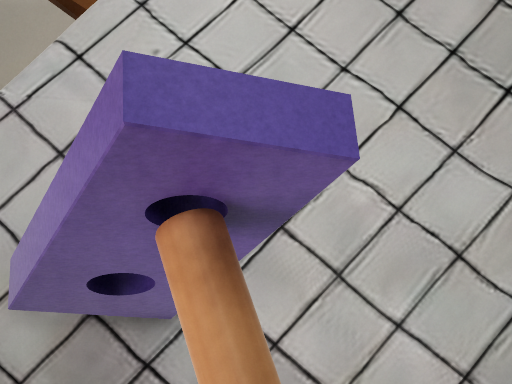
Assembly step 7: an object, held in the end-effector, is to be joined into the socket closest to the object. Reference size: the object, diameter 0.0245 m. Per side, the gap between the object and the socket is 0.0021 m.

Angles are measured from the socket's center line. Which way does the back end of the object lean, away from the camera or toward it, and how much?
Toward the camera, 5.0 degrees.

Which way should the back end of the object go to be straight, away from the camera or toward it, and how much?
Away from the camera, 5.0 degrees.

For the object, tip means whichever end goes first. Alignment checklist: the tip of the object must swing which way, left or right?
right

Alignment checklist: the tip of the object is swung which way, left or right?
left

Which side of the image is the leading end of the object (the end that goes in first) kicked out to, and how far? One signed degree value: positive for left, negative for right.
13.6°
